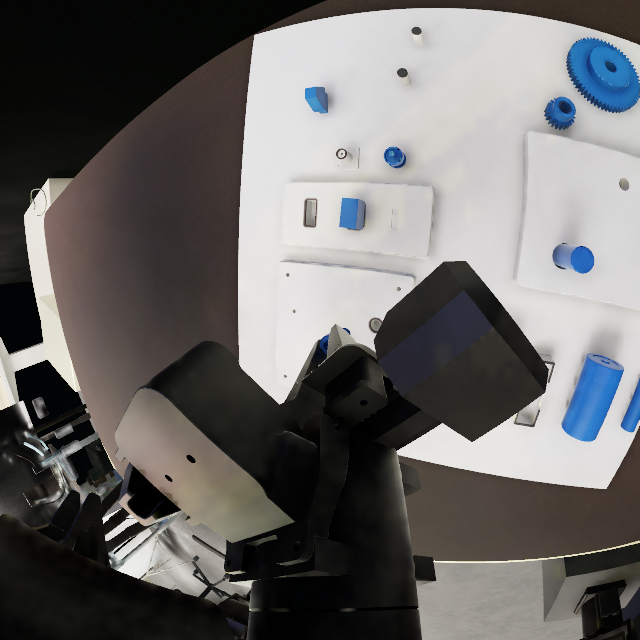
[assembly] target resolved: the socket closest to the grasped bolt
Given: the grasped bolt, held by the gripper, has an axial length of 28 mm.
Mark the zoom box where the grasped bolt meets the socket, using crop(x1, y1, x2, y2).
crop(300, 270, 400, 370)
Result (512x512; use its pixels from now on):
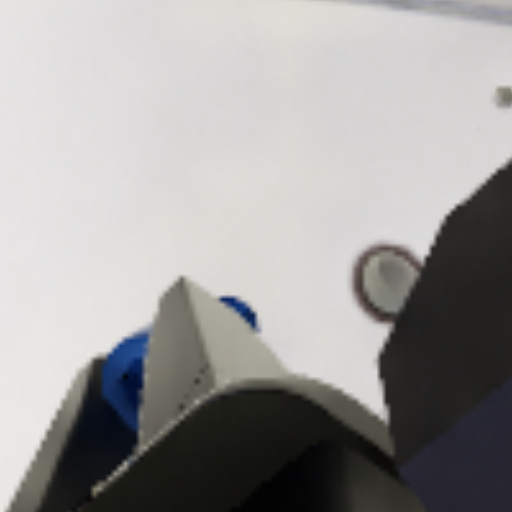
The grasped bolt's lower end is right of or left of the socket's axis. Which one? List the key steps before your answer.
Leading end at (231, 323), socket at (390, 284)
Gap along the axis ≈ 30.1 mm
Pushed straight in, it lands at (299, 267)
Its miss has a component of 91.4 px left
Scale that way ≈ 6.53 px/mm
Offset = 91.4 / 6.53 = 14.0 mm
=> left
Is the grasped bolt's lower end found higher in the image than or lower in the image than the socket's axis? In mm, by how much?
1.0 mm higher
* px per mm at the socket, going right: 6.6
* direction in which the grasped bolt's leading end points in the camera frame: [0.42, -0.22, 0.88]
